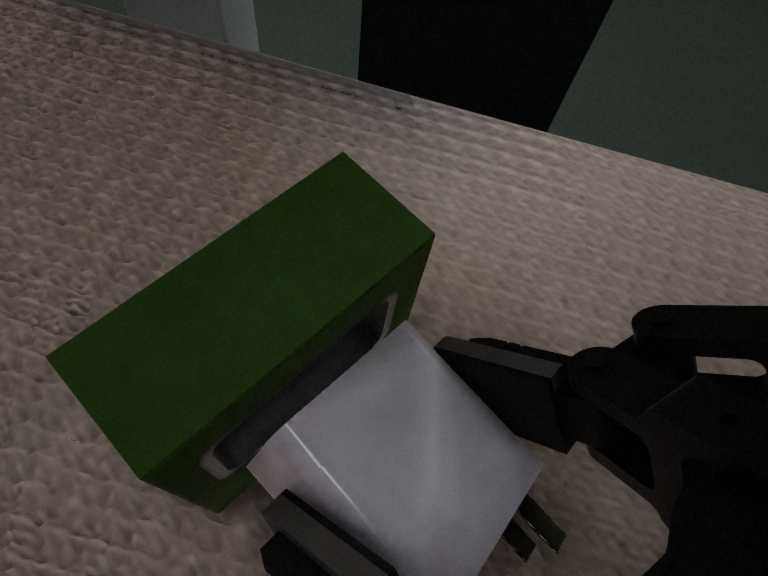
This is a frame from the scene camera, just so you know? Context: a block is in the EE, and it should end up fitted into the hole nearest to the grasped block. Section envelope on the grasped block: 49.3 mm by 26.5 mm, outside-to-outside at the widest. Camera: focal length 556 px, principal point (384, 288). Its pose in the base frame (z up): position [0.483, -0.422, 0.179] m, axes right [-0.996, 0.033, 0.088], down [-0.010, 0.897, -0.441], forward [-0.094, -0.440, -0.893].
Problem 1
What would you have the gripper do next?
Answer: Swing the block's back end 8.4° to the near side, pivoting on its leading end. Turn it 20.3° counterclockwise, as seen from its back end. Move the block 0.3 cm left. Then slide it straight in.
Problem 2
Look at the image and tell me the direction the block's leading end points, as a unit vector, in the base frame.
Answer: [0.68, -0.72, 0.15]
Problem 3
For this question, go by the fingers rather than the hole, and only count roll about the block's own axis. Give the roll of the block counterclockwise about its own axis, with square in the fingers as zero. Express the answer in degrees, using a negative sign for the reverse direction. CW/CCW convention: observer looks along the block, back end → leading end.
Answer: -11.2
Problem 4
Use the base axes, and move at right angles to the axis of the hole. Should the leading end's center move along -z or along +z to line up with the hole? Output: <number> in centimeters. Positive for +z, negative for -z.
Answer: 0.0
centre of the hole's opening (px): (308, 386)
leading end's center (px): (330, 389)
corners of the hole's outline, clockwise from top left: (208, 451), (390, 295), (380, 340), (231, 472)
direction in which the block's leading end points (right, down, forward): [-0.68, -0.72, 0.12]
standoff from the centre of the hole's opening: 0.4 cm
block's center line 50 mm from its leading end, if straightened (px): (480, 548)
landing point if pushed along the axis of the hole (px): (319, 377)
